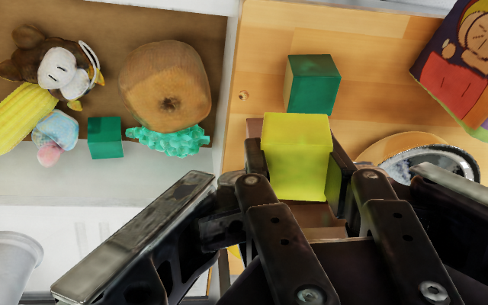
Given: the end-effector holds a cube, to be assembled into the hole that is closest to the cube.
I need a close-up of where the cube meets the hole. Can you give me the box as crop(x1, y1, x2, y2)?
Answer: crop(220, 80, 400, 260)
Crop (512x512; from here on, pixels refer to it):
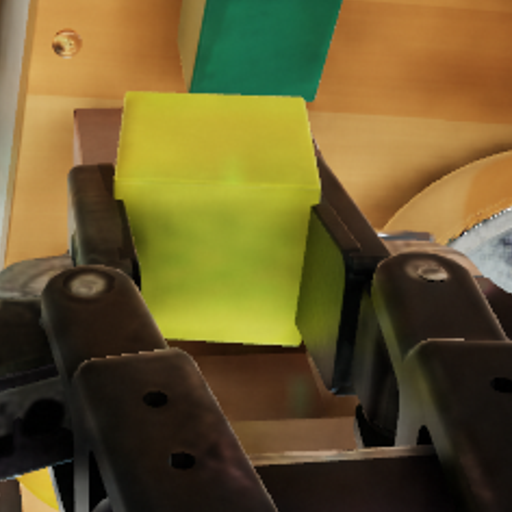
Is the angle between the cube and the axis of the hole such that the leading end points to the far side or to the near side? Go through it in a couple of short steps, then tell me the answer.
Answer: If it were straight, the cube would be seen about 51° from end-on
It's seen about 53° from end-on
Its back end leans 53 - 51 = 2° to the far side, so its leading end points to the near side
Final answer: near side
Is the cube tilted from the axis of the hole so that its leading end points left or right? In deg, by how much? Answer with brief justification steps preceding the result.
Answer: Leading end at (205, 287)
20 mm back along its center line: (212, 187)
If it were straight, that would be at (214, 189)
The difference has a component of 3.2 px left
At about 6.34 px/mm, that's 3.2 / 6.34 = 0.5 mm
Its back end leans asin(0.5 / 20) = 1° that way, so its leading end points right
Final answer: 1 deg right
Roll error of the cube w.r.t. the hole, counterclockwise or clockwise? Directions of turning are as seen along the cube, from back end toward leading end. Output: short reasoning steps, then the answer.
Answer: Across its leading end, its midline runs from (117, 283) to (294, 292)
Matched to the hole, that would run from (118, 291) to (291, 283)
So it's rolled about 9° clockwise
Final answer: clockwise
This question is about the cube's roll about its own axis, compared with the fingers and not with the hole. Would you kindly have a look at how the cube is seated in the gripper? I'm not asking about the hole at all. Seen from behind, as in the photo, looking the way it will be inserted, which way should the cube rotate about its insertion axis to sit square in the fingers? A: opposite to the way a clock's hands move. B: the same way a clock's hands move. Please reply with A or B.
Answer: A
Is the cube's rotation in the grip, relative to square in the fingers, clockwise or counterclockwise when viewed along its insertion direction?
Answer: Clockwise
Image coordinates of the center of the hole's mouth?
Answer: (245, 350)
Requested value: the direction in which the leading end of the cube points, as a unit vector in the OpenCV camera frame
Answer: [0.02, 0.84, 0.54]
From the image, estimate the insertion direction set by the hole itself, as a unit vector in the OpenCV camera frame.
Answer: [0.00, 0.82, 0.57]
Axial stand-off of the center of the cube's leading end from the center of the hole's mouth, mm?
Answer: 13.2 mm
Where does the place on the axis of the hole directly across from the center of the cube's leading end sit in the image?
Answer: (253, 291)
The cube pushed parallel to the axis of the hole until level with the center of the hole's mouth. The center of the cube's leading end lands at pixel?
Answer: (199, 345)
